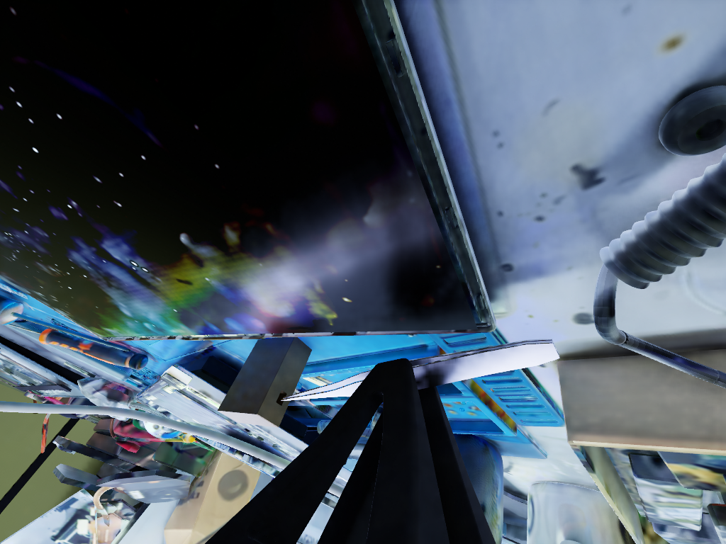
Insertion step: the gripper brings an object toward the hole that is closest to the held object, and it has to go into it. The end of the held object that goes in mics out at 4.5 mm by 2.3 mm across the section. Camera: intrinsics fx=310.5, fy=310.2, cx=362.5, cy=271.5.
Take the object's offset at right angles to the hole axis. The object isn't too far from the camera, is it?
No, it isn't.
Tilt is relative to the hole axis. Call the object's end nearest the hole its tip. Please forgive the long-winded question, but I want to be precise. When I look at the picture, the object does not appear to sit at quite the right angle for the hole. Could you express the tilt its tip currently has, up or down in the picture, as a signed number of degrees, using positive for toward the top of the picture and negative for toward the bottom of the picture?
-8°
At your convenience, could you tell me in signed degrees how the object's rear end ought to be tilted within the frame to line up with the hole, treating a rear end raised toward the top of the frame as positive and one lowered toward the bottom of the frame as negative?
-8°
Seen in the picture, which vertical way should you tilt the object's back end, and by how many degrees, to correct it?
Down, 8°
